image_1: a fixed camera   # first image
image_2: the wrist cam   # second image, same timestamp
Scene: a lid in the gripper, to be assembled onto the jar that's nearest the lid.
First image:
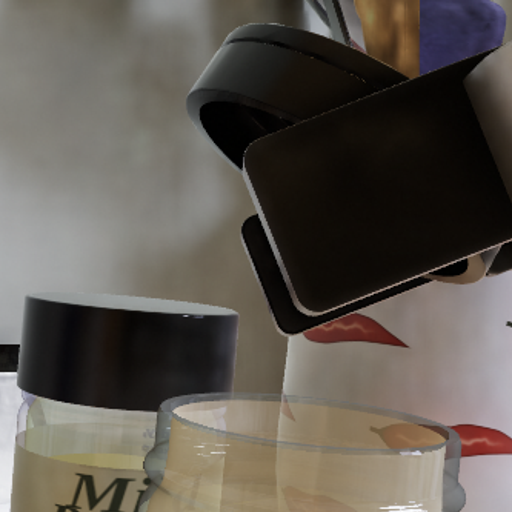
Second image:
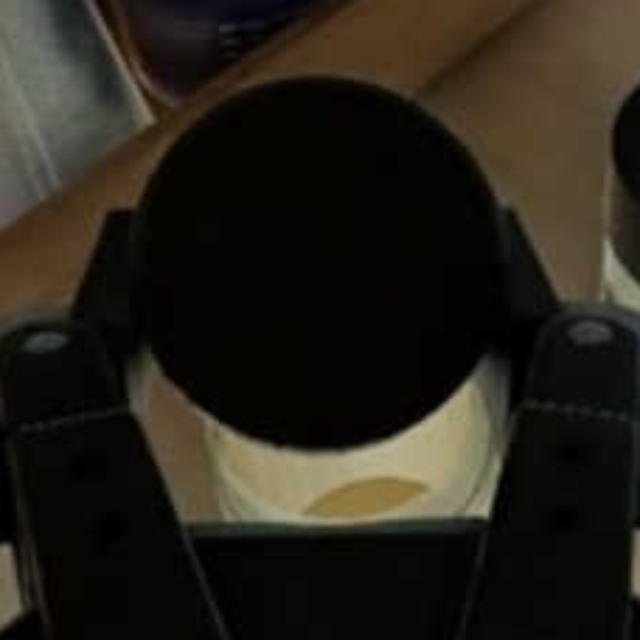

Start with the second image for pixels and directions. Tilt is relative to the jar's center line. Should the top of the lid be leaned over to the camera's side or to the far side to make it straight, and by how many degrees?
To the far side, 27.6 degrees.

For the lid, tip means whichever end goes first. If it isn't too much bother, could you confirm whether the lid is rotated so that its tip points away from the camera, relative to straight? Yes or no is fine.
Yes

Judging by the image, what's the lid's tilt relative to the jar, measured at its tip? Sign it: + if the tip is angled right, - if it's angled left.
-4.9°

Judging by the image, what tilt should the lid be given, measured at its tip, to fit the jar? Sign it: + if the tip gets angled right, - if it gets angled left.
4.9°

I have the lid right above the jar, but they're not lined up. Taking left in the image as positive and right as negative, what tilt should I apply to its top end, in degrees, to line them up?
4.9°
